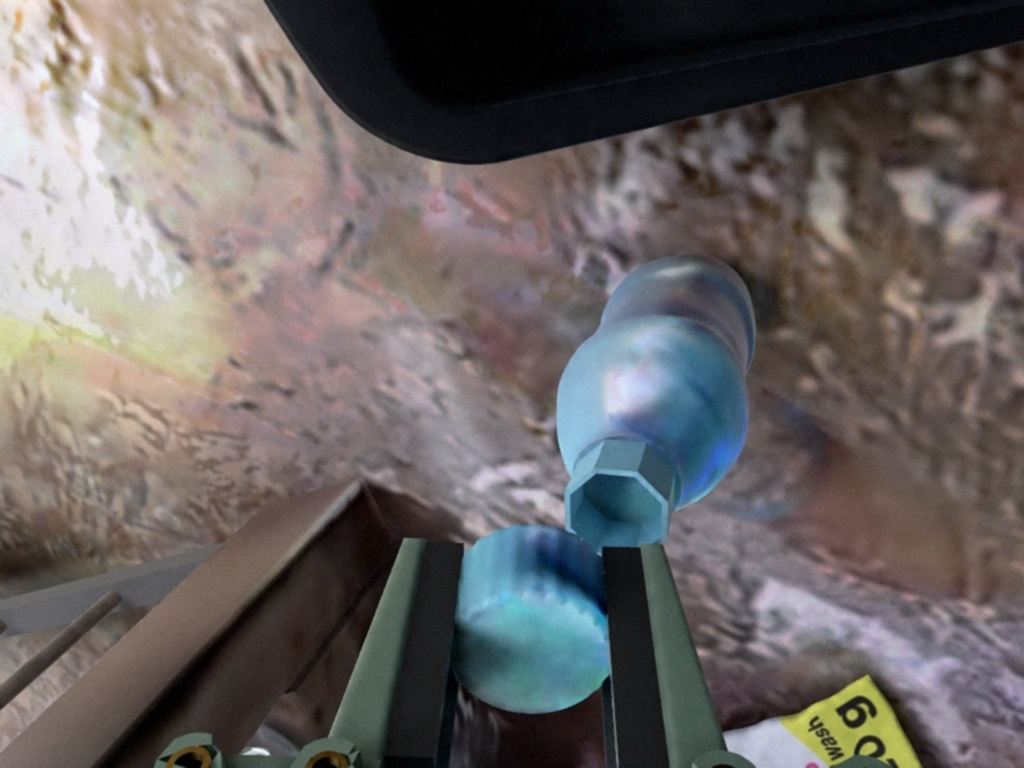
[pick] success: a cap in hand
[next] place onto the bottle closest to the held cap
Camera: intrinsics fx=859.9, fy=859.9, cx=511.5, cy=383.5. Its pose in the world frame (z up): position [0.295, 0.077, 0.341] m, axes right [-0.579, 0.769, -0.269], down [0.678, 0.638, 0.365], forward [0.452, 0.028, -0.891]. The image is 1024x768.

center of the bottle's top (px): (615, 516)
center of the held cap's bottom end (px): (532, 585)
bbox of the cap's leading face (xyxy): [454, 522, 611, 643]
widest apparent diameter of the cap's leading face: 158 px
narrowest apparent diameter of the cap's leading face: 120 px
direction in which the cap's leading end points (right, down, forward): [0.04, -0.48, 0.88]
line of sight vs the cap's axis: 42°
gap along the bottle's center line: 37.4 mm
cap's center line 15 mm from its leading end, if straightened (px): (512, 631)
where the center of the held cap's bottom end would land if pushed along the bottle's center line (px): (571, 496)
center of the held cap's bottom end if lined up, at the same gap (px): (585, 609)

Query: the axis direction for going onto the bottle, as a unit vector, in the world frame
[0.00, 0.00, -1.00]

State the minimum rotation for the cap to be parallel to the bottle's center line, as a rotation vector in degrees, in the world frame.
[14, 3, 0]

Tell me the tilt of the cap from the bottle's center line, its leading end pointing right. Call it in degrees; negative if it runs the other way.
-14

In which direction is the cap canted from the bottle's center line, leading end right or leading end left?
left

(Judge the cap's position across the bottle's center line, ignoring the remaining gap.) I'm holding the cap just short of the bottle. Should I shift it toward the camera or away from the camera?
I should shift it away from the camera.

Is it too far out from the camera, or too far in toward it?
Too far in toward the camera, 0.7 mm.
